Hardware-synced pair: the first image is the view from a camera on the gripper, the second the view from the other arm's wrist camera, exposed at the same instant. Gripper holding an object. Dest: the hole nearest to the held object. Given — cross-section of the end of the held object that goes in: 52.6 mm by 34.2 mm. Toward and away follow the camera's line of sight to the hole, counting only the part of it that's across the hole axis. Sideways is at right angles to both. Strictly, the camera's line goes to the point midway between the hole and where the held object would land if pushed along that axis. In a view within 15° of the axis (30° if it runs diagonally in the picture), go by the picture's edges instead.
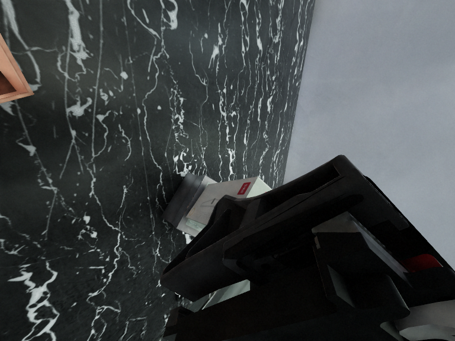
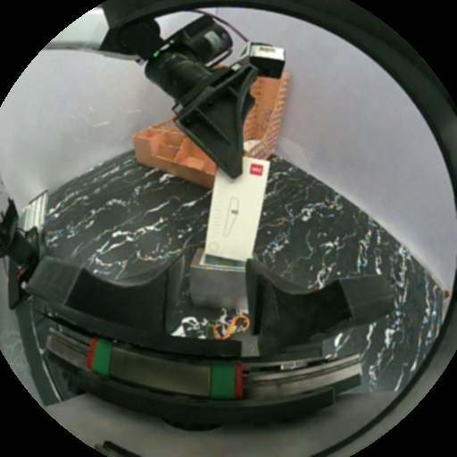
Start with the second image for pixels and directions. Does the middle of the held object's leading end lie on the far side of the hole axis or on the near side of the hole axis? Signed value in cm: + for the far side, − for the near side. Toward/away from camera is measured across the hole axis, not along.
0.7

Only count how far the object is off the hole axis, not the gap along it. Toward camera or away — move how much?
7 mm toward the camera.

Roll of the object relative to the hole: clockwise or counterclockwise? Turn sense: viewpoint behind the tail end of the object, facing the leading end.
Clockwise

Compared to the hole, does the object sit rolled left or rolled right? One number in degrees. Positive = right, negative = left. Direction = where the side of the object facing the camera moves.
-8

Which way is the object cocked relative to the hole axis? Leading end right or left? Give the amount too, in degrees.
Left, 3°

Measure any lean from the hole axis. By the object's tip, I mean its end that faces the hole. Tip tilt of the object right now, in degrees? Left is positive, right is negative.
+3°

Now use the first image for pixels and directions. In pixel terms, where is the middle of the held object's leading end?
[207, 207]

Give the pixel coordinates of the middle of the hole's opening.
[210, 209]

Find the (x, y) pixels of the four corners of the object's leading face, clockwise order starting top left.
[208, 183], [226, 198], [205, 231], [185, 217]

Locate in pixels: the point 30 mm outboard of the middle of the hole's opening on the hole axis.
[218, 212]

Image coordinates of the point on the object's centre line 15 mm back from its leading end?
[211, 208]

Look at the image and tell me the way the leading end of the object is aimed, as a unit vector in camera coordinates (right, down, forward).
[-0.47, 0.12, 0.88]

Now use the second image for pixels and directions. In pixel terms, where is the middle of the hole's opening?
[228, 259]

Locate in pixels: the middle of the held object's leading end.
[228, 252]

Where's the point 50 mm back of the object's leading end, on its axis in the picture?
[235, 212]

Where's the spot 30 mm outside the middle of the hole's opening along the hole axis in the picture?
[231, 235]

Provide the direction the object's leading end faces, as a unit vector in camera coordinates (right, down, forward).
[-0.16, 0.95, 0.25]

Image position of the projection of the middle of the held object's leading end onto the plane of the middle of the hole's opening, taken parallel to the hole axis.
[228, 257]

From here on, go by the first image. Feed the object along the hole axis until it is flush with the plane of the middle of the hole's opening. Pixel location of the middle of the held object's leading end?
[205, 206]

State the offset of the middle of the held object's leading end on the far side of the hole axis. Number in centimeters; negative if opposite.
-0.7

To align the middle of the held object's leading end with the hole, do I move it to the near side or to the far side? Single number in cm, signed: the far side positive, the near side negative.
0.7
